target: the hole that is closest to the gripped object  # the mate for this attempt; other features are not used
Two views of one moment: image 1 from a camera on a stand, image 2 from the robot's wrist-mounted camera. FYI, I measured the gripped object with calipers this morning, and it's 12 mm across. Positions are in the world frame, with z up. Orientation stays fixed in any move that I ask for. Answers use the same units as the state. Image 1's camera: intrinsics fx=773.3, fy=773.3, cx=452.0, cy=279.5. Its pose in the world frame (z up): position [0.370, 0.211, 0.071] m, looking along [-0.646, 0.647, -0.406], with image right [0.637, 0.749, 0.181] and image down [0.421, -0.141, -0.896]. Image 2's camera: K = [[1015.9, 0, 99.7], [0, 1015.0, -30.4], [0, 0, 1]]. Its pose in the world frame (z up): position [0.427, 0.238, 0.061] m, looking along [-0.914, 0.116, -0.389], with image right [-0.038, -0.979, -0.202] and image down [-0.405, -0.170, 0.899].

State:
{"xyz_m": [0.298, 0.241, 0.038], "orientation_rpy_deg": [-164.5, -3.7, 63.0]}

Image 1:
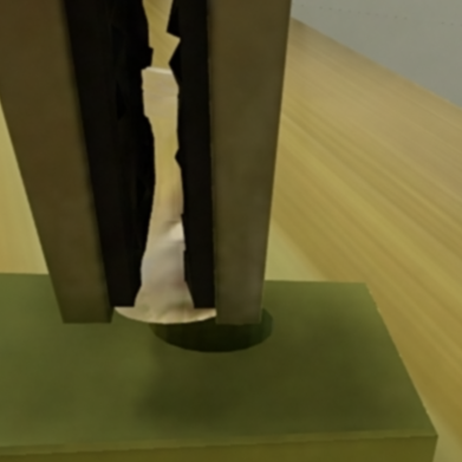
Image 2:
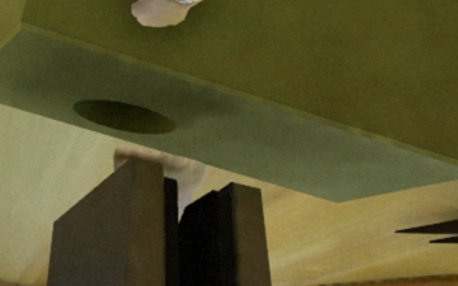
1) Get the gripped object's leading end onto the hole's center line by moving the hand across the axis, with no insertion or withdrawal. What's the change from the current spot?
[-0.003, 0.006, 0.000]
